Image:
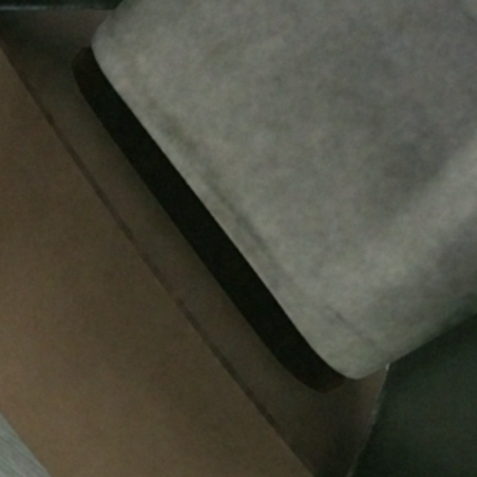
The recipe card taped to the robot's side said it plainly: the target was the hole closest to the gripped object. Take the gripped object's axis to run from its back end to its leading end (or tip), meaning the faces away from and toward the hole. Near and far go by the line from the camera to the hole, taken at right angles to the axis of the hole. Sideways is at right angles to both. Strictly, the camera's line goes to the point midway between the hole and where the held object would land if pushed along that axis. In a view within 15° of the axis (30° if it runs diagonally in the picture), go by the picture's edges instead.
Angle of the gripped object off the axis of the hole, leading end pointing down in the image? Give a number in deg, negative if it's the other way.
0

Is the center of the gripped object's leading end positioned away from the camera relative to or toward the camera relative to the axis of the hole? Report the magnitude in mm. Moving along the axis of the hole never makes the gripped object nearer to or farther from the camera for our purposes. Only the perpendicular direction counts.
3.0 mm toward

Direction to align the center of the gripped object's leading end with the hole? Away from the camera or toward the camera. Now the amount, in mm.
3.0 mm away

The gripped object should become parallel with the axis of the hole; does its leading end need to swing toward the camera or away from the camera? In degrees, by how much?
0 degrees
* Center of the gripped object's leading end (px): [238, 190]
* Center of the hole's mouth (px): [220, 204]
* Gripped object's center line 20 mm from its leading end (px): [338, 111]
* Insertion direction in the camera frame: [-0.73, 0.55, 0.40]
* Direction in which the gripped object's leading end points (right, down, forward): [-0.73, 0.55, 0.41]
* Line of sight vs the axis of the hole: 68 degrees
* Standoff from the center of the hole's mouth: 5.2 mm
